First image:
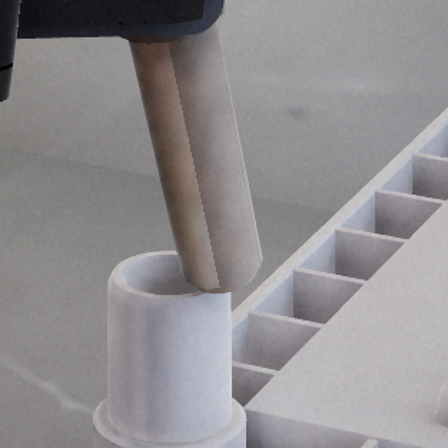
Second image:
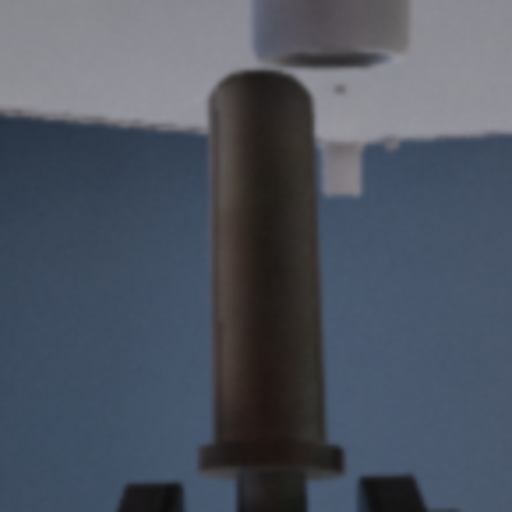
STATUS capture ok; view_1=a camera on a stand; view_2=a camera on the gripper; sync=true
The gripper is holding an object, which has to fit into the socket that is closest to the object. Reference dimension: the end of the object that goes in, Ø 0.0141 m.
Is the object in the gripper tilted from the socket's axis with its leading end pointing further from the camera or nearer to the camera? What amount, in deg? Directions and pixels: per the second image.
Further, 12.7°
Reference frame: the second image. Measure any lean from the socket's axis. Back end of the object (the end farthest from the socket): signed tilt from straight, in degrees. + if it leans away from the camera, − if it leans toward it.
-12.7°
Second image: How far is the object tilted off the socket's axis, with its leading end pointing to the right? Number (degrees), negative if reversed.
1.1
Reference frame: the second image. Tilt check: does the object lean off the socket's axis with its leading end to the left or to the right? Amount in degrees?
Right, 1.1°
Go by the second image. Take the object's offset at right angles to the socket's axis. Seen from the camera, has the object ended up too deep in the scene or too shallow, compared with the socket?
Too deep
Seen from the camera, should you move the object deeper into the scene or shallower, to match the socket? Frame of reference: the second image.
Shallower
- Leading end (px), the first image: (222,277)
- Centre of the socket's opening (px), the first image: (169,274)
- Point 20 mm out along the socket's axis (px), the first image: (169,162)
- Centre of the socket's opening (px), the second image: (331,60)
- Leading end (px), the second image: (260,82)
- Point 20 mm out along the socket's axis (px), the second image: (334,218)
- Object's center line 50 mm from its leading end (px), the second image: (257,465)
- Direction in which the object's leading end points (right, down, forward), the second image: [0.00, -0.99, 0.13]
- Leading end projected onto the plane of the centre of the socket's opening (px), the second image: (259,66)
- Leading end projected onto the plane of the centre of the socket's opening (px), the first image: (222,289)
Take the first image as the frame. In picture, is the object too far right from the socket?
Yes
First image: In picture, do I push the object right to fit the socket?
No
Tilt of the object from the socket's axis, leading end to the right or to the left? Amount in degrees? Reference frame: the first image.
Right, 10.4°
